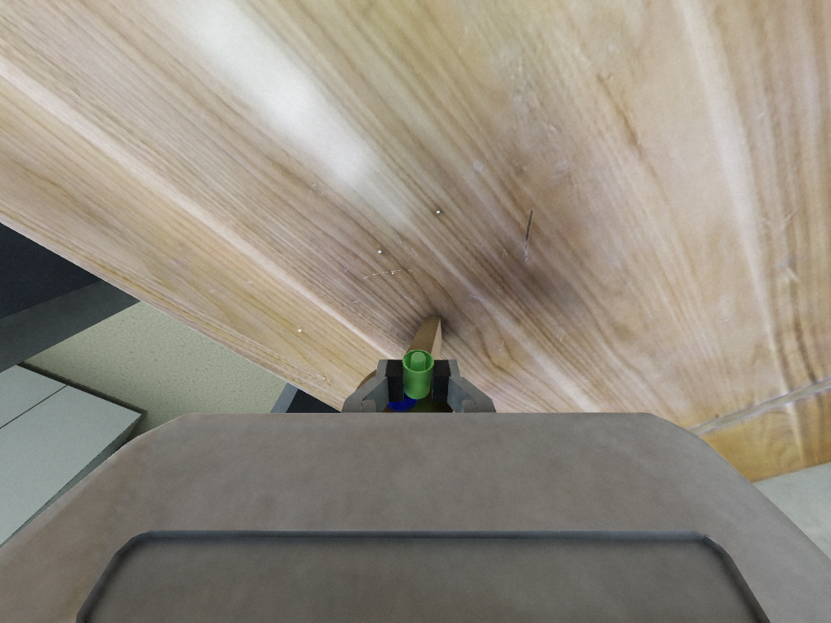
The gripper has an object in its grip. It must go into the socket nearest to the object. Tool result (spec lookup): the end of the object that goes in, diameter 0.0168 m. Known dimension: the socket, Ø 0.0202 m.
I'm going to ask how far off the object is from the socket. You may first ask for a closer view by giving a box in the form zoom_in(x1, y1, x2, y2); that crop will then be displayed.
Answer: zoom_in(370, 330, 470, 430)
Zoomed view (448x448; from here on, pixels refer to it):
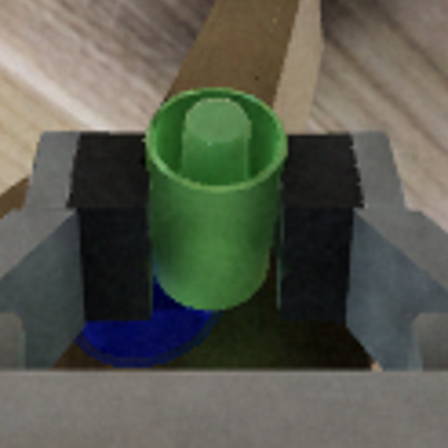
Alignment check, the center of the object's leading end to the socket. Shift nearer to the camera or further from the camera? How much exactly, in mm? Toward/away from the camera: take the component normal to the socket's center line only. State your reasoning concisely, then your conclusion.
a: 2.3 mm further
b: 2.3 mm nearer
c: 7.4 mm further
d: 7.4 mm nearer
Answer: Leading end at (209, 260), socket at (144, 294)
Gap along the axis ≈ 6.3 mm
Pushed straight in, it lands at (215, 291)
Its miss has a component of 13.6 px nearer to the camera
Scale that way ≈ 5.86 px/mm
Offset = 13.6 / 5.86 = 2.3 mm
So: a
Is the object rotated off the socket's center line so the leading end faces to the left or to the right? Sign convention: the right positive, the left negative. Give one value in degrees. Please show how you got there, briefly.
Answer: Leading end at (209, 260)
20 mm back along its center line: (215, 158)
If it were straight, that would be at (190, 152)
The difference has a component of 22.7 px to the right
At about 8.03 px/mm, that's 22.7 / 8.03 = 2.8 mm
Its tail end leans asin(2.8 / 20) = 8° that way, so its leading end points to the left
So: -8
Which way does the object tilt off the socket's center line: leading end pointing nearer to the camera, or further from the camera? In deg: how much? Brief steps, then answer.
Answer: If it were straight, the object would be seen about 41° from end-on
It's seen about 37° from end-on
Its tail end leans 41 - 37 = 4° nearer to the camera, so its leading end points further from the camera
So: further, 4 degrees
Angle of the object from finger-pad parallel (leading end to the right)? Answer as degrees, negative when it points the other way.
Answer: -2
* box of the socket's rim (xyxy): [73, 237, 217, 357]
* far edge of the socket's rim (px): (135, 239)
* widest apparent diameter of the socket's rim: 147 px
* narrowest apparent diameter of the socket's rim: 116 px
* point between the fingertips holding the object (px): (214, 165)
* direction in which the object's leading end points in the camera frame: [-0.03, 0.82, 0.58]
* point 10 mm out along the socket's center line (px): (133, 245)
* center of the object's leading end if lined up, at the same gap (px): (137, 263)
